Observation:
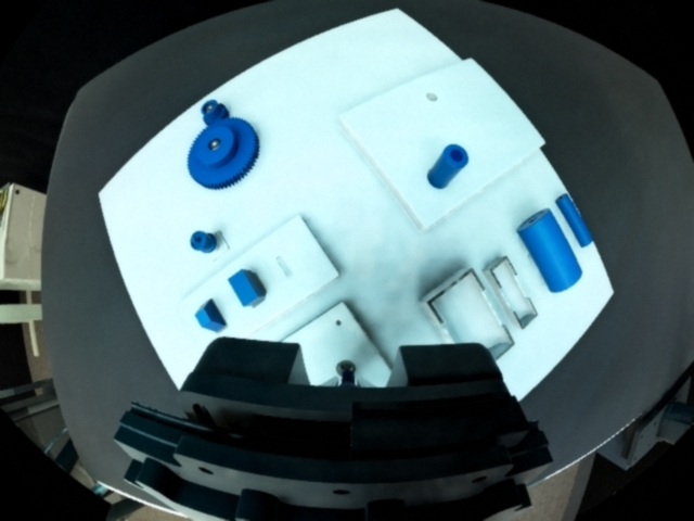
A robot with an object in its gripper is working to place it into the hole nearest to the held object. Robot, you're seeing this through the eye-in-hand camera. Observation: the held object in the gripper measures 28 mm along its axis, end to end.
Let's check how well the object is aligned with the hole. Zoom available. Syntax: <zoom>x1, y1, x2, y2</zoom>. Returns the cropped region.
<zoom>280, 320, 390, 430</zoom>
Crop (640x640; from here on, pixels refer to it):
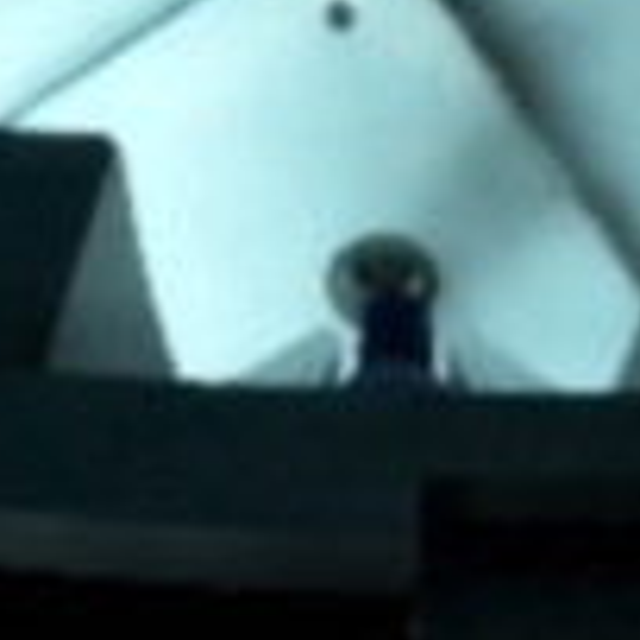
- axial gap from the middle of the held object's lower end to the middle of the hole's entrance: 1.8 mm
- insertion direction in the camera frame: [0.01, 0.09, 1.00]
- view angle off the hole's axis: 17.8°
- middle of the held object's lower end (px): (395, 320)
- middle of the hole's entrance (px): (382, 284)
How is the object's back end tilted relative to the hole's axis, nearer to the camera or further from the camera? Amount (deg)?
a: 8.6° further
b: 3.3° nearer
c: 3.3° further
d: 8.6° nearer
a
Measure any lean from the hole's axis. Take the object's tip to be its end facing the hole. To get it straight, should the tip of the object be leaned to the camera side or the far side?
Lean it 8.6° to the far side.
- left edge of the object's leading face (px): (359, 319)
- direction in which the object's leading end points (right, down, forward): [0.02, -0.06, 1.00]
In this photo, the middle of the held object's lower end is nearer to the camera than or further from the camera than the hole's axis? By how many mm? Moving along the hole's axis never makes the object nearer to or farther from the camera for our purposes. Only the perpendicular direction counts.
3.8 mm further
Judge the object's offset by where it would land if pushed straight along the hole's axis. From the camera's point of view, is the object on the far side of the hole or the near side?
The far side
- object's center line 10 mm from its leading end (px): (394, 362)
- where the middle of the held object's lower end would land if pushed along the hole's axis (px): (396, 315)
